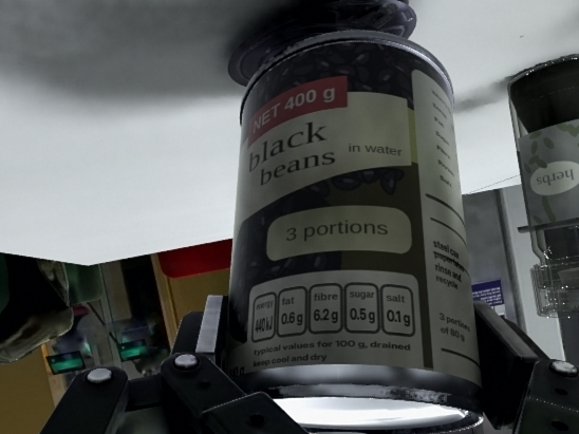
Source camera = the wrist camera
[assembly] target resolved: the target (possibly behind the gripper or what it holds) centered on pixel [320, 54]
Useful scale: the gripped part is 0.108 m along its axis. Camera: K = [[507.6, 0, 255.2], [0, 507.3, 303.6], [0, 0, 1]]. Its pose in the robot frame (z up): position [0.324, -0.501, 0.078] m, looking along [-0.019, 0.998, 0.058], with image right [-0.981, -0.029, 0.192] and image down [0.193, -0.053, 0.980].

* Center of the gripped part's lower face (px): (343, 117)
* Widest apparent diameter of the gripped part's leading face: 214 px
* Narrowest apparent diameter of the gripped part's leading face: 147 px
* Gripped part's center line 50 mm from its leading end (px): (344, 240)
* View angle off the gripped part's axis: 49 deg
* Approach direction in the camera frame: [-0.19, -0.98, -0.06]
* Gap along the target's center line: 23.6 mm
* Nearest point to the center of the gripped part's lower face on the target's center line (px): (332, 120)

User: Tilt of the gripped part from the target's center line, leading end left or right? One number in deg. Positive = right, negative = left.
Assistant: 8

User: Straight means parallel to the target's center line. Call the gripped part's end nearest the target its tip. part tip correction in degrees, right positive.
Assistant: -8

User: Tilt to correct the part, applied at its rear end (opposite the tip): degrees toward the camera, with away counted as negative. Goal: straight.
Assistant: -27°

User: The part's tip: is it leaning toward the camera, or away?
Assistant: away

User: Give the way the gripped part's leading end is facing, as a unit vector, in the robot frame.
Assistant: [-0.24, 0.40, -0.88]

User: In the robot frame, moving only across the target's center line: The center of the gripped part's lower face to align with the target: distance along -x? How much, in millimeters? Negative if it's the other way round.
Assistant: -3.9

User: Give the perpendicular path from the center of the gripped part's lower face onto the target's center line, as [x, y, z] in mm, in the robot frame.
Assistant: [3.9, 0.4, 0.0]

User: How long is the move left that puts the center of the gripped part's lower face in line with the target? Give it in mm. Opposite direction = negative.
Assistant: 3.9
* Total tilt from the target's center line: 28 deg
